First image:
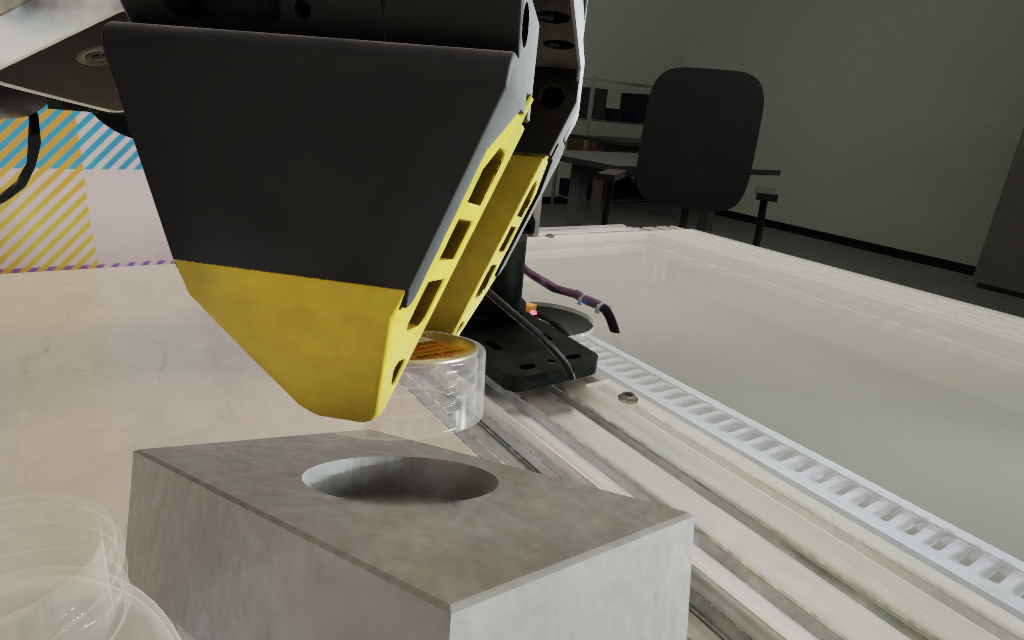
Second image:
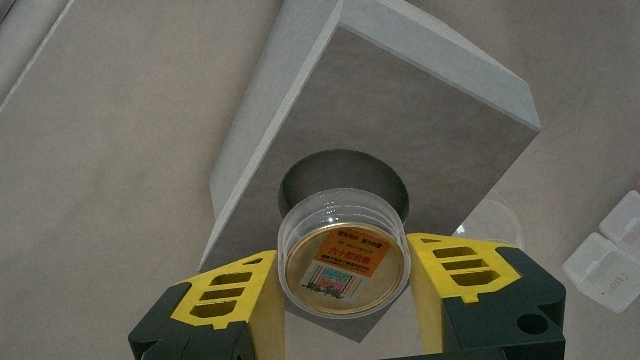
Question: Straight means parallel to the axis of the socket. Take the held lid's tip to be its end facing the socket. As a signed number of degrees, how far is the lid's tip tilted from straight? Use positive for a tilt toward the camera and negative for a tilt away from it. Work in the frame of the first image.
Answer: -10°
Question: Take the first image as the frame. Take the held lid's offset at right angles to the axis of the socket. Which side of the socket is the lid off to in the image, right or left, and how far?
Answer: Left, 2.6 mm
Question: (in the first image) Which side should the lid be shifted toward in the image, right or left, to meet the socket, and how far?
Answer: Right, 2.6 mm
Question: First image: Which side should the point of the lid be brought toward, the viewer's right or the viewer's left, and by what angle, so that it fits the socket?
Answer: The viewer's left, 2°
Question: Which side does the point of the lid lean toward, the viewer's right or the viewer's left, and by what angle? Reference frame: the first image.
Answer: The viewer's right, 2°
